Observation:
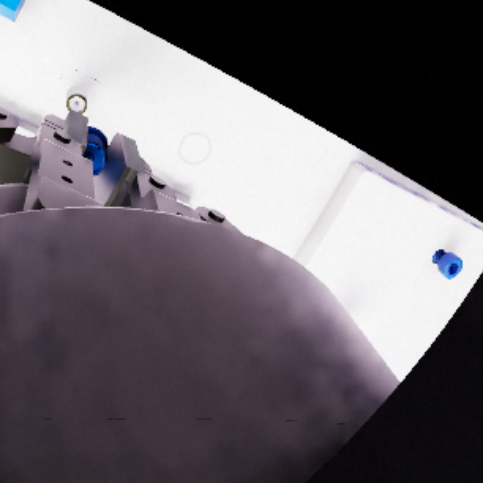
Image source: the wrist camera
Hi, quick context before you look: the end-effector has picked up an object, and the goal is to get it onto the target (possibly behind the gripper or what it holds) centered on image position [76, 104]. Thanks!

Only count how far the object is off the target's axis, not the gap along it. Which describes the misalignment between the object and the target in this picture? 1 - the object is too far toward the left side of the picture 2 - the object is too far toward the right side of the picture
2
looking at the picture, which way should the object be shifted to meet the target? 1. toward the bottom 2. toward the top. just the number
2
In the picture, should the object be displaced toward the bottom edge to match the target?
No
